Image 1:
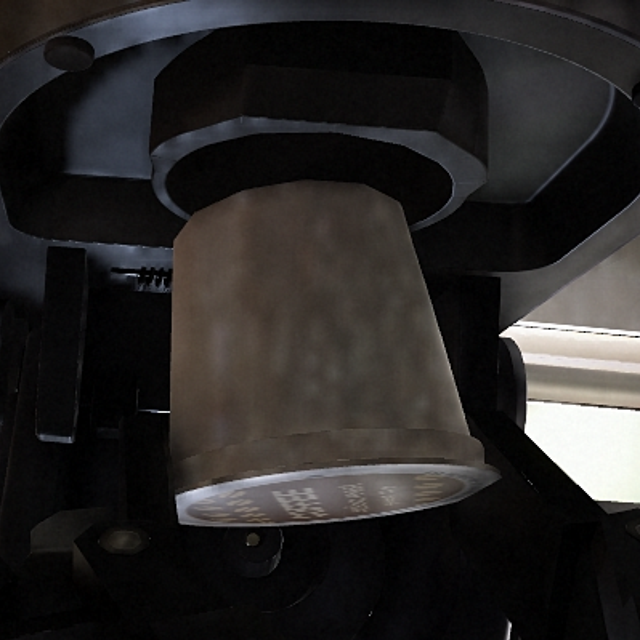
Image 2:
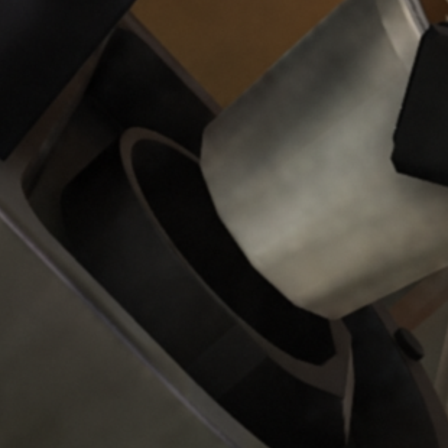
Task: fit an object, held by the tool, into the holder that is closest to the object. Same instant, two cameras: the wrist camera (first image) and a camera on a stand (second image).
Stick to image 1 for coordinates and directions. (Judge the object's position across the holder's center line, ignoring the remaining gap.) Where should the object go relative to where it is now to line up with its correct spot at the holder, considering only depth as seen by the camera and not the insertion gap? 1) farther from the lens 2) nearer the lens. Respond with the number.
1
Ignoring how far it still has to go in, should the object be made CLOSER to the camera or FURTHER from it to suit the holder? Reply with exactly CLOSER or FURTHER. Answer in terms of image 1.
FURTHER
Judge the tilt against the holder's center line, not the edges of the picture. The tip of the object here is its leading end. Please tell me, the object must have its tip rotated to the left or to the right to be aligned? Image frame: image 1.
To the right.
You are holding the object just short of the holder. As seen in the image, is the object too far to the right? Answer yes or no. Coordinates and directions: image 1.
No
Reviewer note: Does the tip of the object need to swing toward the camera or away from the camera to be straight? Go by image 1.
The tip needs to swing 2° toward the camera.
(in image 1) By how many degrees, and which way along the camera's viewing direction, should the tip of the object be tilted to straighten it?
2° toward the camera
